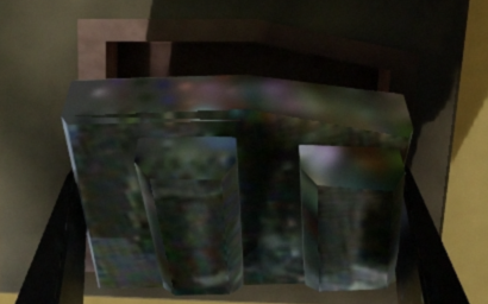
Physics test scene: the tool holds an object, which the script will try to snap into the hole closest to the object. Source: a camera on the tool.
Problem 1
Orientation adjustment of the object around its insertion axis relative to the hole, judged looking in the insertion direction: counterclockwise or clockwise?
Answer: clockwise
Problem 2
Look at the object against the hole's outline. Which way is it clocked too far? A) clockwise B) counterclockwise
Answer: B
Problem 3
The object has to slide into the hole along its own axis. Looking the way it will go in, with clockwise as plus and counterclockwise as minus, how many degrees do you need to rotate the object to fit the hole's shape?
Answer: +2.3°
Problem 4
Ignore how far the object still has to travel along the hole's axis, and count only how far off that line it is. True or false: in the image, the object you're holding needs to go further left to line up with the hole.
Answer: False
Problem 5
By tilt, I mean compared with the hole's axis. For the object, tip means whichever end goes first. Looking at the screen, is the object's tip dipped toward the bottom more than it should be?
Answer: No
